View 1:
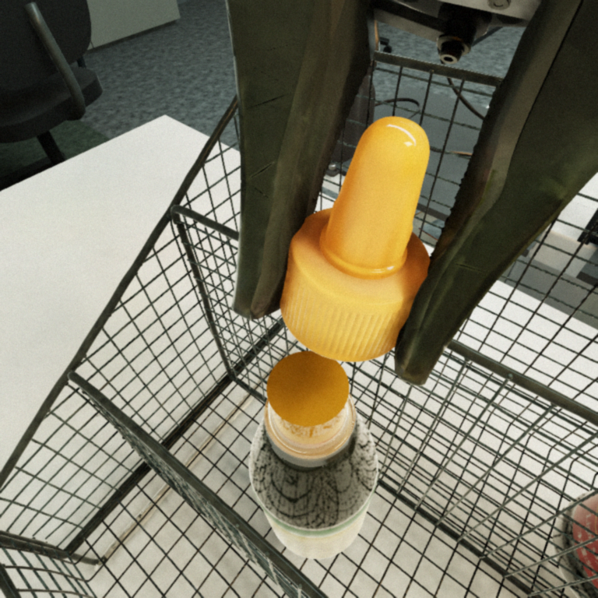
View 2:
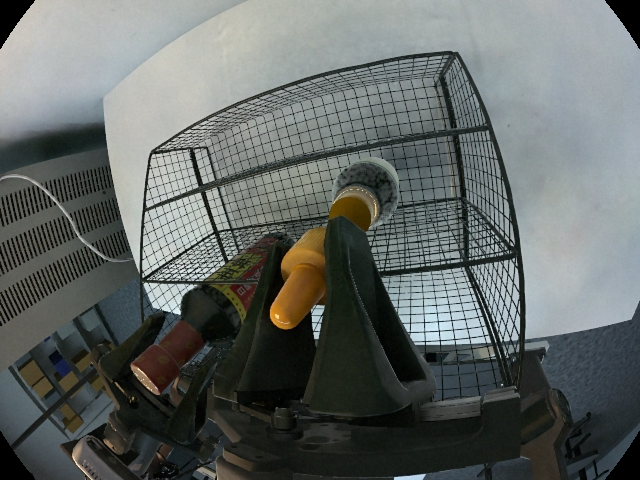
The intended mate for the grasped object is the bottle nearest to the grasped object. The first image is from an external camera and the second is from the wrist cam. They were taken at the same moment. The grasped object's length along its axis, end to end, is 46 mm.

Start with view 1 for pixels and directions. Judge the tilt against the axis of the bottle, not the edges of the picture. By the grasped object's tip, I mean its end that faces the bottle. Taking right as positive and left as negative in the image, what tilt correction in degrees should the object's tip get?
9°
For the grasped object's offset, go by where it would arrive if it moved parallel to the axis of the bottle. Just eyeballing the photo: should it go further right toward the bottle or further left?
It should go further left.
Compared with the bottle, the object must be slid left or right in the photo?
Left
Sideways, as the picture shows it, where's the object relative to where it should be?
Too far right
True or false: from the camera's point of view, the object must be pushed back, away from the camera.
False
